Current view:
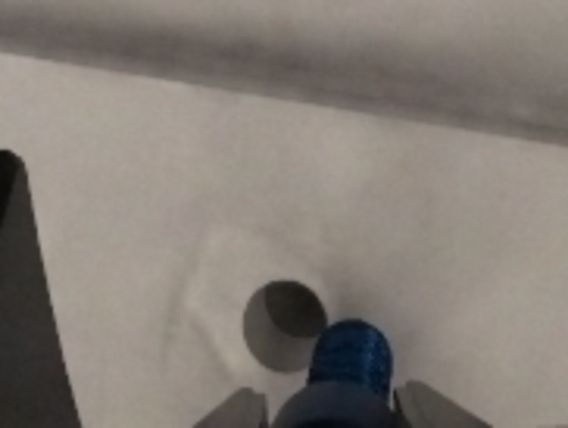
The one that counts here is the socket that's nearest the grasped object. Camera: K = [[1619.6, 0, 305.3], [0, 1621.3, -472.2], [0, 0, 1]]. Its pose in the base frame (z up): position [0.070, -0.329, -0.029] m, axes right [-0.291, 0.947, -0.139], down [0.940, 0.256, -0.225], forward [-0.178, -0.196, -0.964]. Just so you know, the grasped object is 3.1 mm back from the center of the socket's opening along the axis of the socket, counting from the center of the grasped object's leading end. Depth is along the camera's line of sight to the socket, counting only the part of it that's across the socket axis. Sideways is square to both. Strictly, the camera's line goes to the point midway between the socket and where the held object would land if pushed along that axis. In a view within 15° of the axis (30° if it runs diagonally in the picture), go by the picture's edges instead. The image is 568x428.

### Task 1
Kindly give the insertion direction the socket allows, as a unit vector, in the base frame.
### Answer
[0.00, 0.00, -1.00]

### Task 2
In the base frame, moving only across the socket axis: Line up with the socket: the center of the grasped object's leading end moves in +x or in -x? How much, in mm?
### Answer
+x, 0.3 mm

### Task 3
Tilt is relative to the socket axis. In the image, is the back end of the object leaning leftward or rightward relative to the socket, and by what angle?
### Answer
Rightward, 6°

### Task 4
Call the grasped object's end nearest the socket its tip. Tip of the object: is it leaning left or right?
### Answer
Left.

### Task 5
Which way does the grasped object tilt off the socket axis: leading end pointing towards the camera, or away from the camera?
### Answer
Towards
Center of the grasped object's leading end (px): [352, 358]
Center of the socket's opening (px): [284, 326]
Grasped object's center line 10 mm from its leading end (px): [345, 401]
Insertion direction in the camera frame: [0.14, 0.22, 0.96]
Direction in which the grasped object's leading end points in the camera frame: [0.10, 0.09, 0.99]
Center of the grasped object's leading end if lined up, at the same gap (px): [280, 333]
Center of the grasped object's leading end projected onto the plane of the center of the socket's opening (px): [356, 350]
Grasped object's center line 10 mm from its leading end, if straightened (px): [341, 386]
